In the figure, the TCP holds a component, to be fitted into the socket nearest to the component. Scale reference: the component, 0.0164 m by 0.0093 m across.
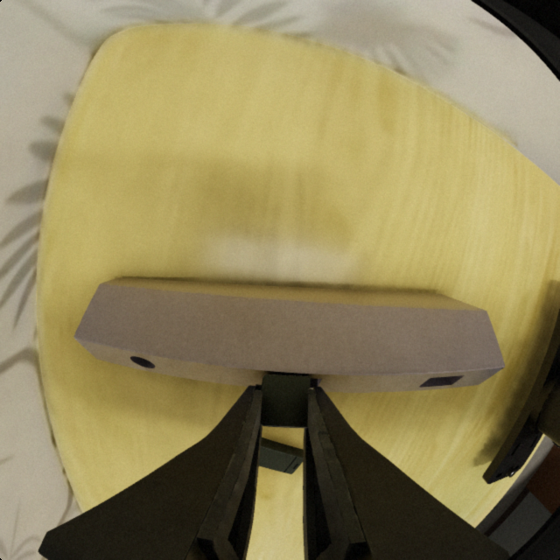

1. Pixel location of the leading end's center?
(286, 378)
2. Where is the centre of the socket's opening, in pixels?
(295, 382)
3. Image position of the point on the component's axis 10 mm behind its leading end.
(284, 405)
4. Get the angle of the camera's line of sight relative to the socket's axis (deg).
71
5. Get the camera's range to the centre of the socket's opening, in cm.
10.5 cm
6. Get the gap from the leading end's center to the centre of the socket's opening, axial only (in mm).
0.8
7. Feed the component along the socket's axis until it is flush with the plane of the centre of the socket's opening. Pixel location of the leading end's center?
(286, 376)
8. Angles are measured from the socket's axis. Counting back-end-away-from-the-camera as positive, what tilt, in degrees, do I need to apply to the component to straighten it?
-6 degrees
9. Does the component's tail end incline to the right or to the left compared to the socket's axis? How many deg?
1° right
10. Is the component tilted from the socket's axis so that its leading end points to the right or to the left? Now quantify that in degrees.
1° left
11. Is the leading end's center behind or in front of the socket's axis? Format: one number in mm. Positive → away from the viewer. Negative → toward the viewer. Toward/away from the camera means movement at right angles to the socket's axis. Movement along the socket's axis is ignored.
-6.5
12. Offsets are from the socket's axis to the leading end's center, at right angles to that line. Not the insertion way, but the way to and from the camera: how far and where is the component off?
6.5 mm too close to the camera
